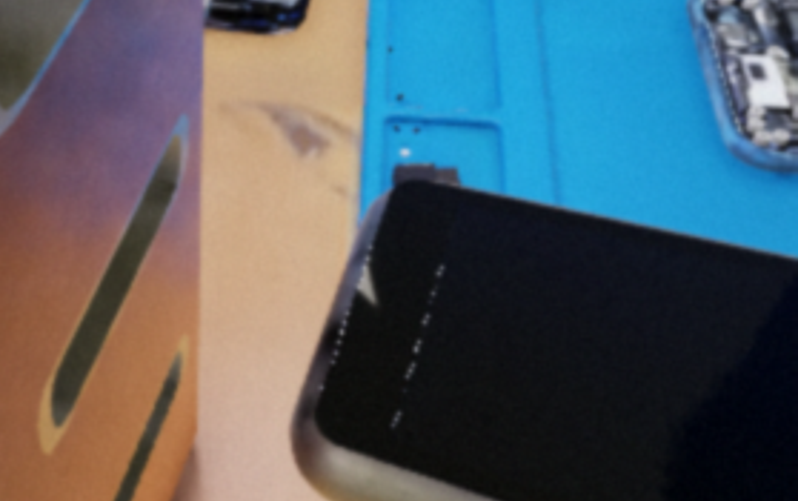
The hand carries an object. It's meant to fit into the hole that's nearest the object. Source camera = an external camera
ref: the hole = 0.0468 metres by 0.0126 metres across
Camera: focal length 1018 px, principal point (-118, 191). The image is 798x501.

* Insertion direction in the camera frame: [-0.85, -0.23, 0.47]
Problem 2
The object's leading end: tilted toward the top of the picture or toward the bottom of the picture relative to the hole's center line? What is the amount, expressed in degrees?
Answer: 0 degrees
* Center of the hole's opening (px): (122, 272)
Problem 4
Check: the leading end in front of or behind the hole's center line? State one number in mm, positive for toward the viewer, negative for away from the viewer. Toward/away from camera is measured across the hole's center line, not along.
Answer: 1
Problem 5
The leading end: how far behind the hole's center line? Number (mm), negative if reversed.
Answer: -1
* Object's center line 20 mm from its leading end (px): (518, 368)
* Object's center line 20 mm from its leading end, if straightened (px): (518, 367)
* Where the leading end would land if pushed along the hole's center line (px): (124, 258)
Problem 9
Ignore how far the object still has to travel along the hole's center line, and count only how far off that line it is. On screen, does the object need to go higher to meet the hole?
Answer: No
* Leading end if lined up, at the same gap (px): (323, 329)
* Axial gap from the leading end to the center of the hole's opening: 25 mm
